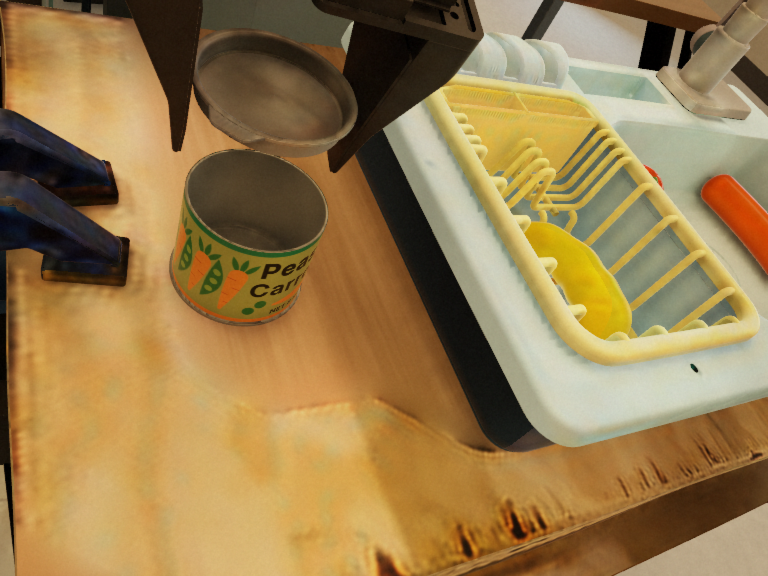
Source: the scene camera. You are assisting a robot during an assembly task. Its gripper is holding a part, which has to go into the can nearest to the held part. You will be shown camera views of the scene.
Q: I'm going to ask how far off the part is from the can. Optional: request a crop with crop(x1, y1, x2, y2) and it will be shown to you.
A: crop(90, 0, 440, 350)
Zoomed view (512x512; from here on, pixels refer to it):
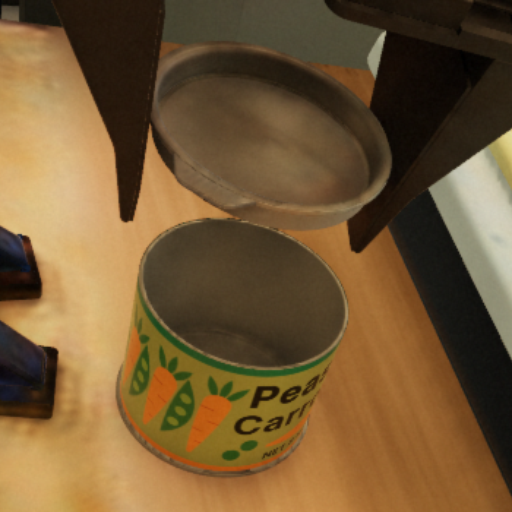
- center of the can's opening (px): (248, 289)
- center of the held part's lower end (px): (265, 150)
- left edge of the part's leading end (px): (154, 108)
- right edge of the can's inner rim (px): (344, 318)
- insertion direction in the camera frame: [-0.36, 0.60, 0.72]
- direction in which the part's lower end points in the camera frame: [-0.39, 0.56, 0.74]
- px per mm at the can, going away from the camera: 2.3
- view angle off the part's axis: 53.4 degrees
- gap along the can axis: 44.9 mm
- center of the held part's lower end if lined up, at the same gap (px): (283, 169)
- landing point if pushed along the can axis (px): (233, 271)
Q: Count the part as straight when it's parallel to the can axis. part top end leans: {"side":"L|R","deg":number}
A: {"side":"R","deg":1.7}
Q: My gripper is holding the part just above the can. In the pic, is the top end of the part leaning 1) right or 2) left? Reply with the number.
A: 1
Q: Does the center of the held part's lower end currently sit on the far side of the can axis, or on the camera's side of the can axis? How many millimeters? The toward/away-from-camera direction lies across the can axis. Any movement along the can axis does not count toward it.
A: 5.6 mm to the far side
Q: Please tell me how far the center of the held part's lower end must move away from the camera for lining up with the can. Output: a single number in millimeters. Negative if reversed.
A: -5.6
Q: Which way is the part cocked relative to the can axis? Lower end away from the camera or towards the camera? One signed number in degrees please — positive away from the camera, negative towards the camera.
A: 2.4
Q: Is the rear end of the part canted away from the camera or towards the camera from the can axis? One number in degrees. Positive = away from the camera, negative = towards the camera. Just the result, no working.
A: -2.4
